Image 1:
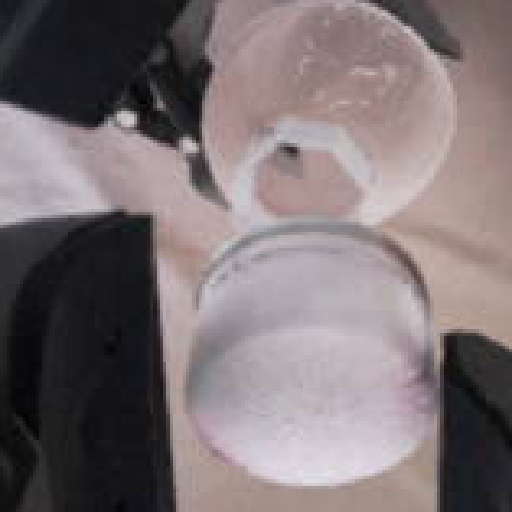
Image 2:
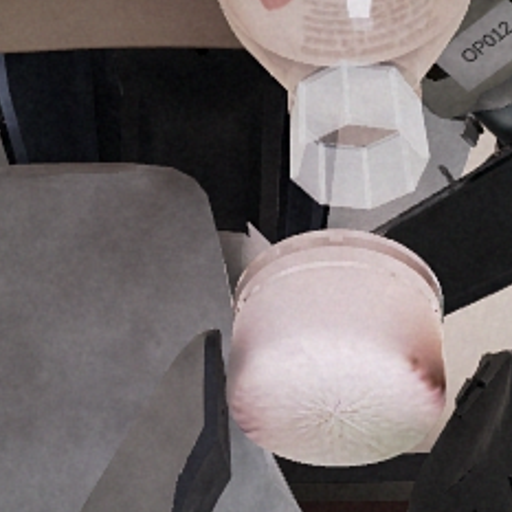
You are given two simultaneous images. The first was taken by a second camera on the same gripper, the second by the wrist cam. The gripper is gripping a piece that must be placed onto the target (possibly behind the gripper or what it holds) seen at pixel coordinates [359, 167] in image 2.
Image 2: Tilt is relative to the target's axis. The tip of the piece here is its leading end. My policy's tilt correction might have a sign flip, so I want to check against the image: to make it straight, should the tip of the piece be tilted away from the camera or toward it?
The tip should be tilted toward the camera.

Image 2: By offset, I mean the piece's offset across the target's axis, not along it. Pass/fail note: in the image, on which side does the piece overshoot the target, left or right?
Left

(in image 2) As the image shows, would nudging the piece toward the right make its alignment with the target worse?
No

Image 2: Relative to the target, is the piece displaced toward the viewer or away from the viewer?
Toward the viewer

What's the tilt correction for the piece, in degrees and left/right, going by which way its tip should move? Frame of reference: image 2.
2° left

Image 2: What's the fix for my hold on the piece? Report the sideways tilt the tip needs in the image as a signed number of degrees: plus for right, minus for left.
-2°
